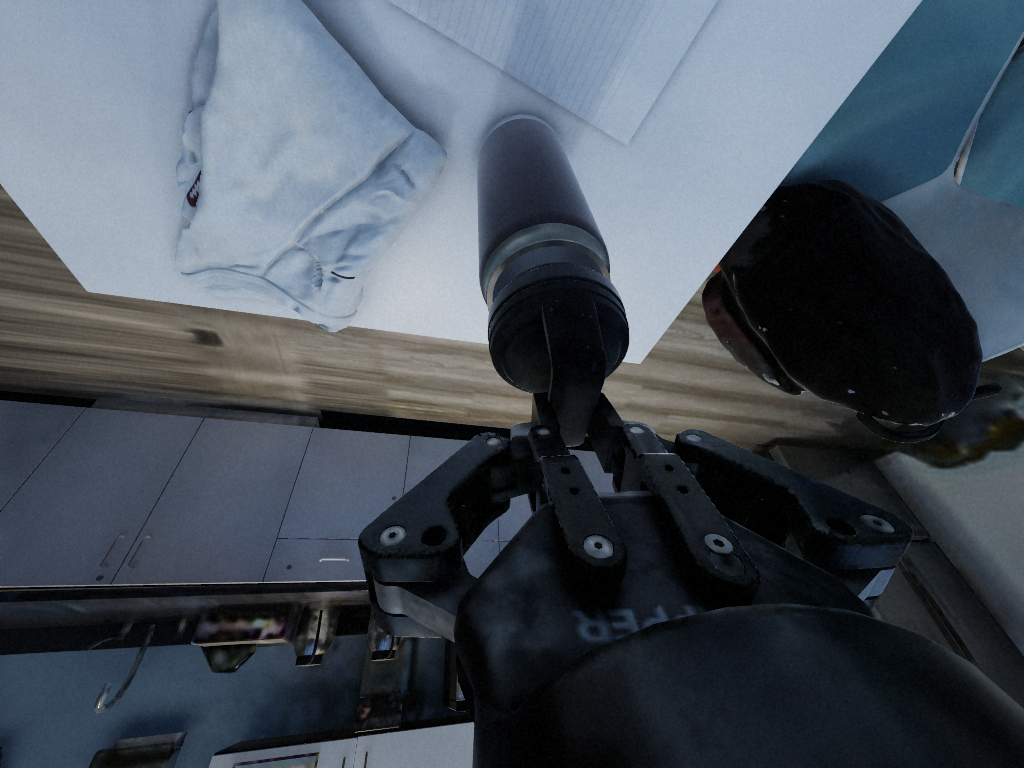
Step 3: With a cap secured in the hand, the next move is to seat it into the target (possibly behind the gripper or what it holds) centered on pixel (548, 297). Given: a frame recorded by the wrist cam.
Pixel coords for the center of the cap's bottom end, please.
[552, 314]

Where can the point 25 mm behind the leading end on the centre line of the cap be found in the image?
[557, 344]

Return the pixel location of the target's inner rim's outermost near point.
[537, 248]

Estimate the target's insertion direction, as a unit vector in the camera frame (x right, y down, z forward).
[-0.07, -0.78, 0.62]

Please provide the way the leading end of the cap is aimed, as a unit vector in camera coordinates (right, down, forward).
[-0.04, -0.78, 0.63]

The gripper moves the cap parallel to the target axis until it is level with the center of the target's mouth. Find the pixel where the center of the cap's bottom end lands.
[549, 296]

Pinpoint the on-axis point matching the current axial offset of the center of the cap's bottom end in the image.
[552, 315]

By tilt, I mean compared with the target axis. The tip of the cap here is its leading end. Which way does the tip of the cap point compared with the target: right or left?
Right

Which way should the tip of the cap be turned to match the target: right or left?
Left

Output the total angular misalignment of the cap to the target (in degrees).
2
